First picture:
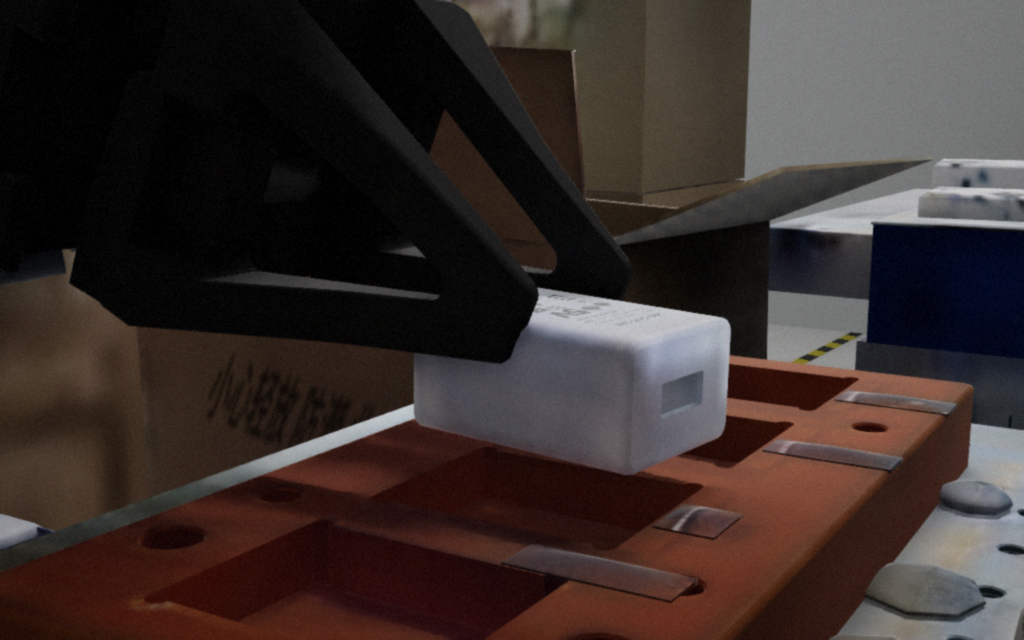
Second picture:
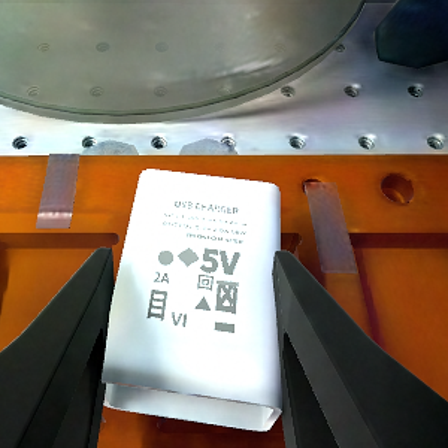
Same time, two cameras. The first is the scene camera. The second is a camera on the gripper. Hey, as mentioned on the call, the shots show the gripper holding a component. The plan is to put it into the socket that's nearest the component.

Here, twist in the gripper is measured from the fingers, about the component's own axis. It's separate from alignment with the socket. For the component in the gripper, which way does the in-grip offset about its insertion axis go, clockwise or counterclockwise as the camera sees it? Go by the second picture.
clockwise

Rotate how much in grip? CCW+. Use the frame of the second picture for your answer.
+6°

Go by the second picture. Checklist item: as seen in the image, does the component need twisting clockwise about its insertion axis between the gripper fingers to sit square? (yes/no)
No

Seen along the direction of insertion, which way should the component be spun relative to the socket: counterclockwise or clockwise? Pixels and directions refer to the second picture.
It should be spun counterclockwise.

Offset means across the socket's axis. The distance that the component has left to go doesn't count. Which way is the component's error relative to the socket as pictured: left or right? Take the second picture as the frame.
Left

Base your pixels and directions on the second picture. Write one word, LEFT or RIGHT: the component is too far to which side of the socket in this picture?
LEFT
